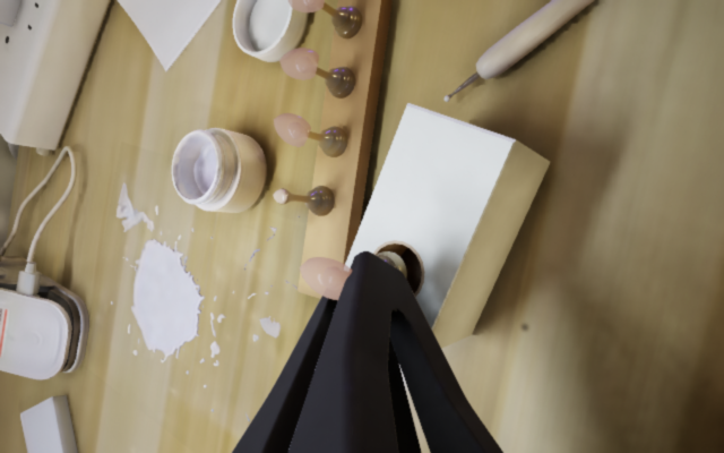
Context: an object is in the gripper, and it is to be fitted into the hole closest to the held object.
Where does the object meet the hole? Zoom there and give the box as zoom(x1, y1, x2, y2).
zoom(290, 200, 460, 370)
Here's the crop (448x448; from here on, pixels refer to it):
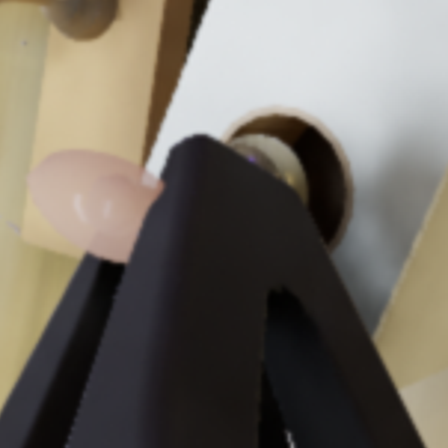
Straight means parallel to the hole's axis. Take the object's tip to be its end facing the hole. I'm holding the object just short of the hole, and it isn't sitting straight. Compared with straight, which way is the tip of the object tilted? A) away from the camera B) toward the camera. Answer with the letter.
B
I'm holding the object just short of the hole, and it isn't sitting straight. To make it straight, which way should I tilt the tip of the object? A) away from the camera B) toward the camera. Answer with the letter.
A
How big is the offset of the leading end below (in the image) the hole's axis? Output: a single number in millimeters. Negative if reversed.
0.0
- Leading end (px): (261, 191)
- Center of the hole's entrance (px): (277, 190)
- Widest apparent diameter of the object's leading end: 113 px
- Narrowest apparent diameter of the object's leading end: 93 px
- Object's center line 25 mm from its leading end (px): (97, 207)
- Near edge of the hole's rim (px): (346, 183)
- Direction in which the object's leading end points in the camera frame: [0.60, 0.02, 0.80]
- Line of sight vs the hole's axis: 29°
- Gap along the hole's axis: 3.9 mm
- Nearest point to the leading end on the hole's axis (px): (258, 192)
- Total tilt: 4°
